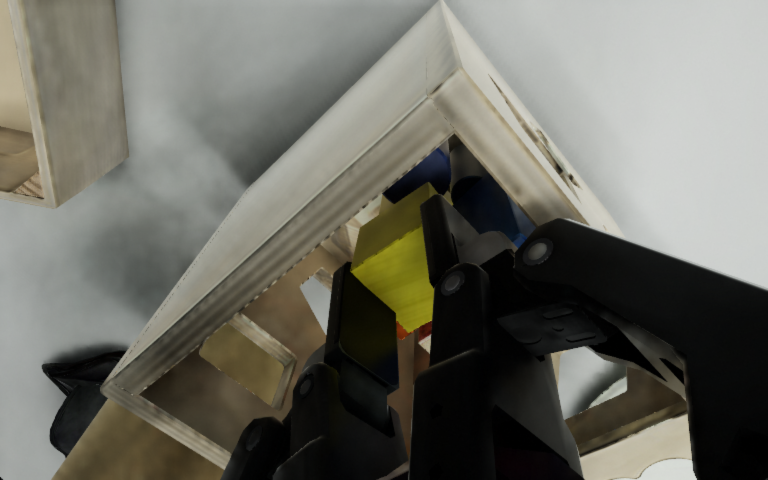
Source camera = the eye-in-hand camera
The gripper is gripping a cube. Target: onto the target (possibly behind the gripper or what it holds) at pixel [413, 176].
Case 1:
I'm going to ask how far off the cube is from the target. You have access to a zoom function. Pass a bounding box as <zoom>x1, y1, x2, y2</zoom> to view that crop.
<zoom>310, 110, 570, 370</zoom>
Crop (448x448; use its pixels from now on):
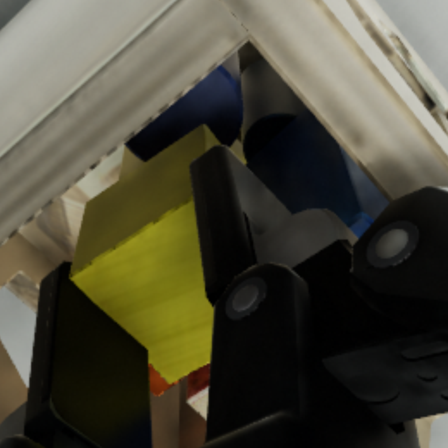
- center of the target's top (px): (177, 114)
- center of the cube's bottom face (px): (186, 216)
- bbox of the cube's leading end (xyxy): [84, 121, 289, 300]
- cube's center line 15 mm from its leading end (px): (186, 255)
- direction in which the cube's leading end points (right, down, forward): [0.06, -0.49, 0.87]
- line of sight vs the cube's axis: 29°
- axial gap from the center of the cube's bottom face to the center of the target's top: 26.7 mm
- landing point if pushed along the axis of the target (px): (188, 156)
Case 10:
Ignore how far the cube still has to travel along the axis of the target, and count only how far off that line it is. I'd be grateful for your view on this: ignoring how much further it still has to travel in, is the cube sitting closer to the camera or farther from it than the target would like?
farther
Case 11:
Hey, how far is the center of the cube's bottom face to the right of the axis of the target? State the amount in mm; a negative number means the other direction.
2.8
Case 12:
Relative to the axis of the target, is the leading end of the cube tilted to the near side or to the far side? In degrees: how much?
far side, 2°
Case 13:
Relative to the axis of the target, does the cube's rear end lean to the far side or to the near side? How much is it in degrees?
near side, 2°
